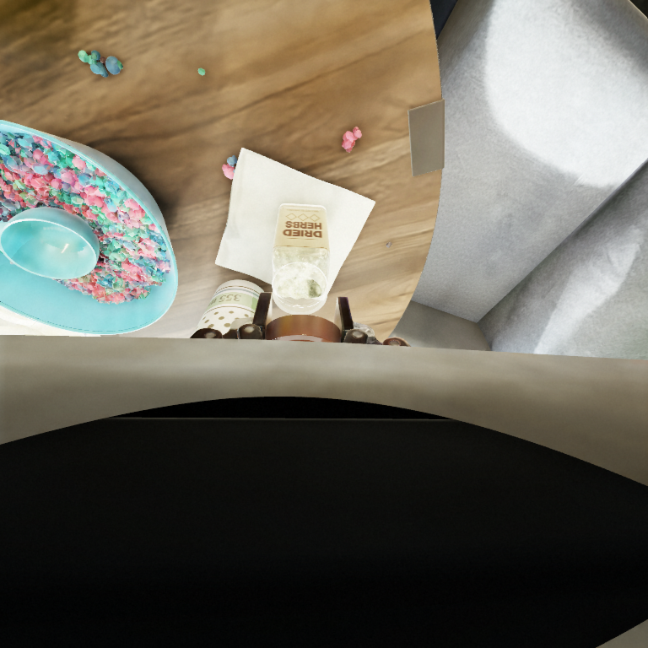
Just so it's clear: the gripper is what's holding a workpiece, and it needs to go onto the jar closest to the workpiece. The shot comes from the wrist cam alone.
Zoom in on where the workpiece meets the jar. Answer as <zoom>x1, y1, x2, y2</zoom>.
<zoom>240, 240, 400, 400</zoom>
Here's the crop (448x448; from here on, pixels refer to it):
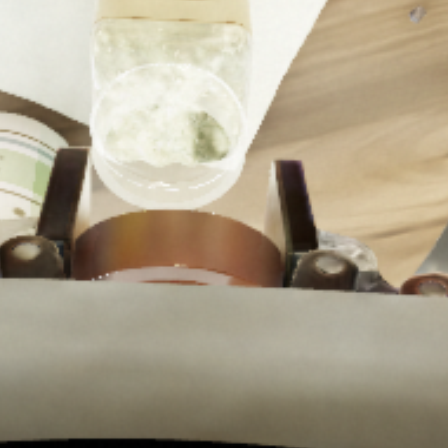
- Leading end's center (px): (177, 264)
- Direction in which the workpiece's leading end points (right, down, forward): [0.01, -0.86, 0.51]

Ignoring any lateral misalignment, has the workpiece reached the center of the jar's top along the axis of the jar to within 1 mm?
No
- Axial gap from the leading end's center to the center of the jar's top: 42.2 mm
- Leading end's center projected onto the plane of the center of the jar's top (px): (179, 141)

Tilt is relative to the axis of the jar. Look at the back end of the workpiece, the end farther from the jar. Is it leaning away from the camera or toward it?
Away

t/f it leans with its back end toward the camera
false

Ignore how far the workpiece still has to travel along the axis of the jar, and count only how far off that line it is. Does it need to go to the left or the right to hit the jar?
left

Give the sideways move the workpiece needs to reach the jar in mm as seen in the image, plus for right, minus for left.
-2.6 mm

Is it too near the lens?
Yes

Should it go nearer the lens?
No
